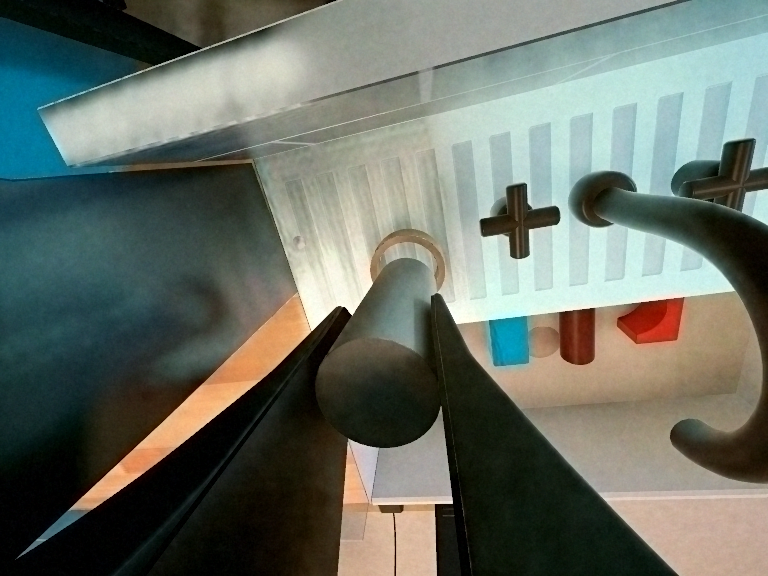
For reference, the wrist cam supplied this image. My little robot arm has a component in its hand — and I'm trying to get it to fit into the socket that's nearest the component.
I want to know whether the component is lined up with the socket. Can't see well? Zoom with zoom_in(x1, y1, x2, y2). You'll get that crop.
zoom_in(290, 150, 590, 450)
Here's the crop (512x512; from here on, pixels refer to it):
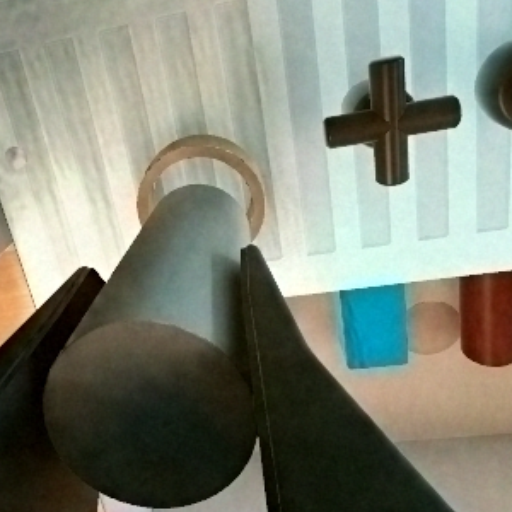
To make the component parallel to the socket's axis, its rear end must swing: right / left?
Right
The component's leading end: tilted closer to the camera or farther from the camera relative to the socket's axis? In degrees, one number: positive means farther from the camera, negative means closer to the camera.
6
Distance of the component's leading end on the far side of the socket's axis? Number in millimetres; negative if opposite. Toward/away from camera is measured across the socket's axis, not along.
1
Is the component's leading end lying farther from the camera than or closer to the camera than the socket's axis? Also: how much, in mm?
Farther, 1 mm
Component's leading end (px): x=198, y=233
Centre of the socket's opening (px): x=200, y=208
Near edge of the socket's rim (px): x=207, y=157
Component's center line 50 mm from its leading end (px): x=179, y=303
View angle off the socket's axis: 20 deg
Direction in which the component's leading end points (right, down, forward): [0.14, -0.28, 0.95]
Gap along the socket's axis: 17 mm
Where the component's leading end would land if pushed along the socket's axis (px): x=201, y=213
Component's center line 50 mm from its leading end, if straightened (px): x=185, y=329
